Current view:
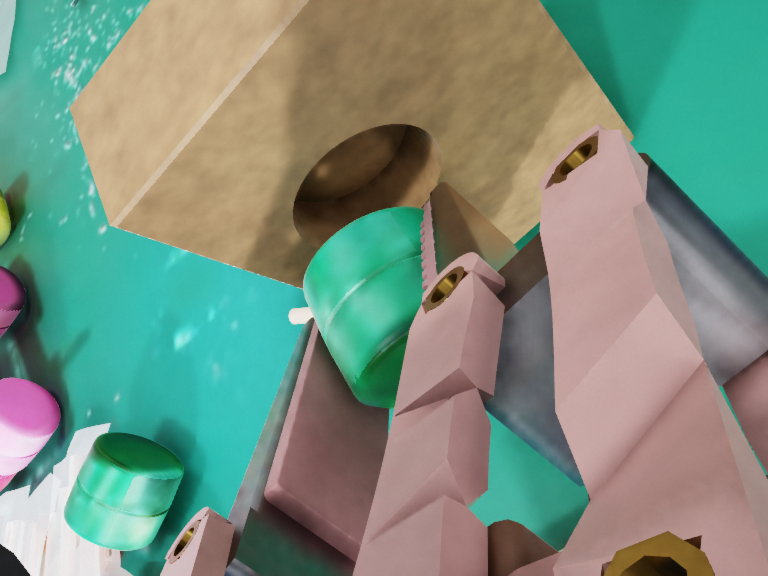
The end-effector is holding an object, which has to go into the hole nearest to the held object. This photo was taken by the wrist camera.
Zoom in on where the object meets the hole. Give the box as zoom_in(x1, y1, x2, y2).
zoom_in(190, 40, 530, 380)
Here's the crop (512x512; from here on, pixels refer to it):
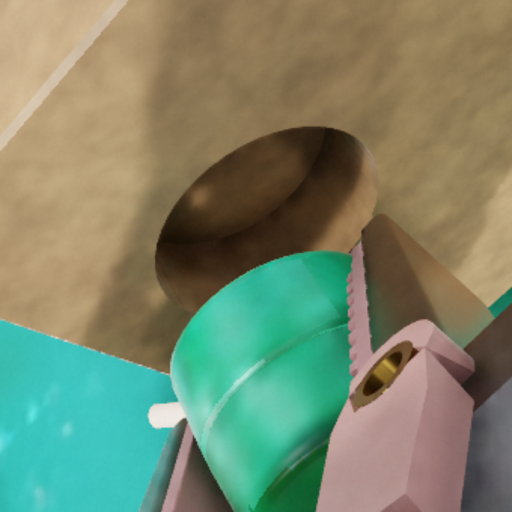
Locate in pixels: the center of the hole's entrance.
[270, 228]
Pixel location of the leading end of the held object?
[275, 331]
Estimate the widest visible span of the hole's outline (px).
249 px
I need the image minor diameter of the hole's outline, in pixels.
155 px
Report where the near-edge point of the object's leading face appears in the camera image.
[234, 272]
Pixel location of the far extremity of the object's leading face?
[308, 380]
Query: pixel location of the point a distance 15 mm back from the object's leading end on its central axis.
[324, 416]
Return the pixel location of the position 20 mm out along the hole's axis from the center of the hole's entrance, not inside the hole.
[338, 334]
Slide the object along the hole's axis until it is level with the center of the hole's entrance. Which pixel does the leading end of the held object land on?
[242, 278]
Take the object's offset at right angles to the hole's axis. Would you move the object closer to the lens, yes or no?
Yes
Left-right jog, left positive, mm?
-6.8 mm
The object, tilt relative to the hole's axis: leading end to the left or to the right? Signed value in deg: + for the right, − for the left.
1
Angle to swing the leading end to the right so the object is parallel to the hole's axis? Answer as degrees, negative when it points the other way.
-1
